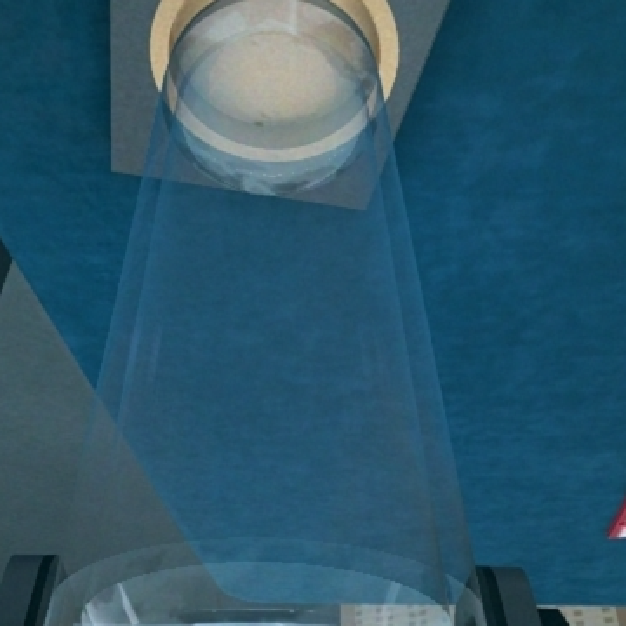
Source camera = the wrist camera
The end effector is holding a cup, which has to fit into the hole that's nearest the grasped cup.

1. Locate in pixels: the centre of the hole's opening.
[273, 65]

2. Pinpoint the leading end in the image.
[271, 91]

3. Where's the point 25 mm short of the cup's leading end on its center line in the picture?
[270, 136]

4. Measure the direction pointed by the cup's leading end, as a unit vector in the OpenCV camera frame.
[0.02, -0.74, 0.67]

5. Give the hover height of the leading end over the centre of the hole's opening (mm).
10

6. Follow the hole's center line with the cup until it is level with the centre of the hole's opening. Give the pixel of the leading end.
[272, 73]

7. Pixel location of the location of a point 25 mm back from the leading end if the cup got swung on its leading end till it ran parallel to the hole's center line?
[268, 142]

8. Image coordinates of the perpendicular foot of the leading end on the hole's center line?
[272, 83]

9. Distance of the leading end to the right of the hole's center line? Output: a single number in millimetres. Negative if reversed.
0

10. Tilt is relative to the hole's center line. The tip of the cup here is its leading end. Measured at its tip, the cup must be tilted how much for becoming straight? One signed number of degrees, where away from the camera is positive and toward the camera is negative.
-4.8°

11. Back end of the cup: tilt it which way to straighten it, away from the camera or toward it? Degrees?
Away from the camera, 4.8°

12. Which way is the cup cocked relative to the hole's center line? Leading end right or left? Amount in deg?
1.0 degrees left

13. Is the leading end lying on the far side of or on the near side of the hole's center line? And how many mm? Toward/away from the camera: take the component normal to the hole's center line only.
3 mm to the far side

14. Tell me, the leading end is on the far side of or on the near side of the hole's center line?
Far side
